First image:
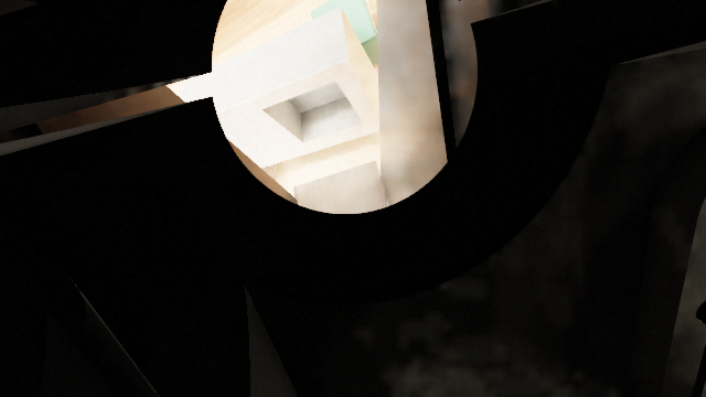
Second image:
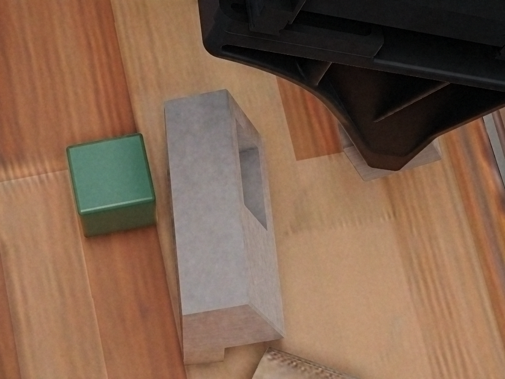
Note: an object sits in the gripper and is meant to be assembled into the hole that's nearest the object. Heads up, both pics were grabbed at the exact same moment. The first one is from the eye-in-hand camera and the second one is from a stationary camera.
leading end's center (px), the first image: (345, 187)
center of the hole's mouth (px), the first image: (316, 116)
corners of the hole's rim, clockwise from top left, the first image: (261, 109), (335, 80), (363, 123), (303, 142)
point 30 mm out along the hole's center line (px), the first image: (324, 180)
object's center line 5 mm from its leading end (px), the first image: (348, 199)
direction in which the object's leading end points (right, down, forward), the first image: [-0.20, -0.91, 0.37]
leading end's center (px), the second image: (345, 129)
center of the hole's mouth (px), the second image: (251, 175)
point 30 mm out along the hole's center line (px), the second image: (333, 160)
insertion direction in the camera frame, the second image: [-0.96, 0.18, 0.21]
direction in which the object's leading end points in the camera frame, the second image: [-0.93, 0.28, 0.23]
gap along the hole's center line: 36.0 mm
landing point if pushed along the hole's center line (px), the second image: (247, 148)
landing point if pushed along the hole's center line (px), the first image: (334, 106)

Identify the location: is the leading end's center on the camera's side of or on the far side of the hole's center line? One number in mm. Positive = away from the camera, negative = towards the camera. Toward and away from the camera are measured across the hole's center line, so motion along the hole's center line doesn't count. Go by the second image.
1.3

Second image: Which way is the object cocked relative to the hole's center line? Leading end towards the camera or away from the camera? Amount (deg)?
1.2° away

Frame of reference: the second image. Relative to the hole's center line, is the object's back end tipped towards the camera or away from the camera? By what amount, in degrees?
1.2° towards

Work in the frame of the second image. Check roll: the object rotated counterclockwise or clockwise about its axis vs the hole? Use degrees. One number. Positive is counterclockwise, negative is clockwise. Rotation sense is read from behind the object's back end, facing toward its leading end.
-5.2

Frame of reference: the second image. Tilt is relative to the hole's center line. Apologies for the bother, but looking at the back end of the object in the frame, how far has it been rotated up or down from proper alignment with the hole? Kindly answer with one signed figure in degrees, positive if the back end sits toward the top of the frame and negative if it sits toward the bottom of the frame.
+5.9°

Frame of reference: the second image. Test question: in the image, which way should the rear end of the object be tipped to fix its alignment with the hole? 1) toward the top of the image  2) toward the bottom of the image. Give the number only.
2
